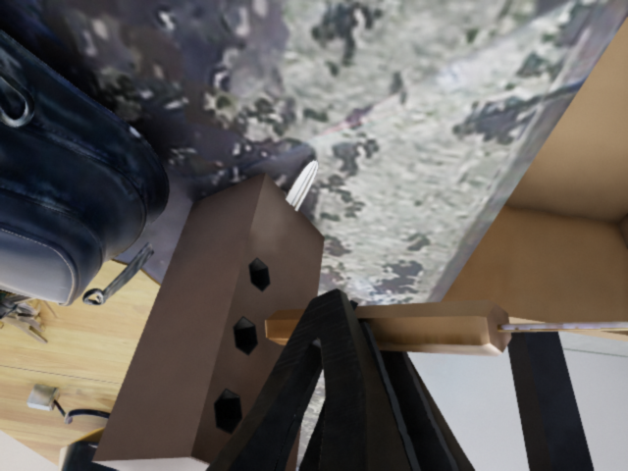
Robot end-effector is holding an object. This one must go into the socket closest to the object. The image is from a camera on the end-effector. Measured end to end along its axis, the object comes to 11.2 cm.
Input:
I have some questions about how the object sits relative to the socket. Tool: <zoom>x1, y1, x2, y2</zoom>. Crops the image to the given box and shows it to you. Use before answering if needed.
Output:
<zoom>210, 290, 320, 400</zoom>
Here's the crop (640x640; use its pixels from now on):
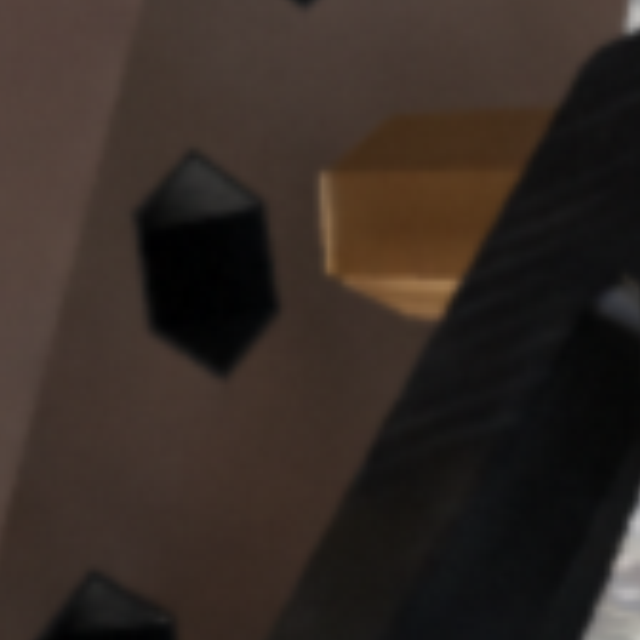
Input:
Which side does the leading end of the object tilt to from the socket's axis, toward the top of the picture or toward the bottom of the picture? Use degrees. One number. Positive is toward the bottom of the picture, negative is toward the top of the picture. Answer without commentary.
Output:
-7
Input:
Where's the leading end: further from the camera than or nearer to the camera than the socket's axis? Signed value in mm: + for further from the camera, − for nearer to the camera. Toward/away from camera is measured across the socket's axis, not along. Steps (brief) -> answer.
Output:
Leading end at (385, 214), socket at (208, 263)
Gap along the axis ≈ 9.2 mm
Pushed straight in, it lands at (260, 241)
Its miss has a component of 54.5 px further from the camera
Scale that way ≈ 11.24 px/mm
Offset = 54.5 / 11.24 = 4.8 mm
=> 4.8
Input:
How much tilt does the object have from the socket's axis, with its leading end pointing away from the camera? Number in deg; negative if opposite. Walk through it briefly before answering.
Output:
If it were straight, the object would be seen about 54° from end-on
It's seen about 34° from end-on
Its rear end leans 54 - 34 = 20° nearer to the camera, so its leading end points further from the camera
=> 20
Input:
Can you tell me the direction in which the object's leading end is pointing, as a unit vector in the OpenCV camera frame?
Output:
[-0.62, 0.16, 0.77]
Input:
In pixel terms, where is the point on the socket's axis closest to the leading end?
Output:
(336, 236)
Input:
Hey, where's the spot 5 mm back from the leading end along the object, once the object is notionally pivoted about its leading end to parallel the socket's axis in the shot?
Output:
(456, 199)
